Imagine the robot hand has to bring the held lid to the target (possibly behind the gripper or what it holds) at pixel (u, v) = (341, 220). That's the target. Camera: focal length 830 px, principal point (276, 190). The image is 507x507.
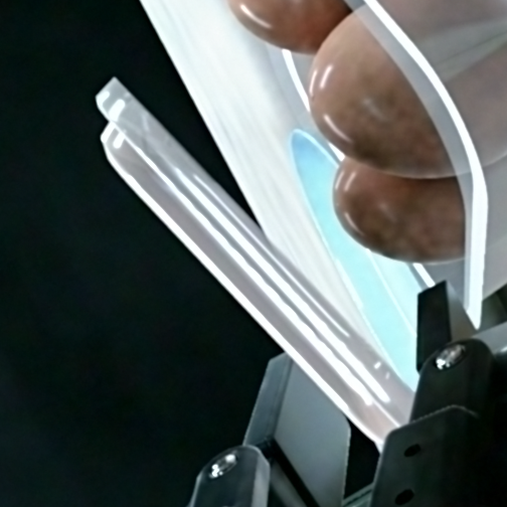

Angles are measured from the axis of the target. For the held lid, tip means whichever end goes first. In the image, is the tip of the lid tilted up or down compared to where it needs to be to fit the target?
up

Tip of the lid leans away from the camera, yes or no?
No

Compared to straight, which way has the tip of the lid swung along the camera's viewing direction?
Toward the camera
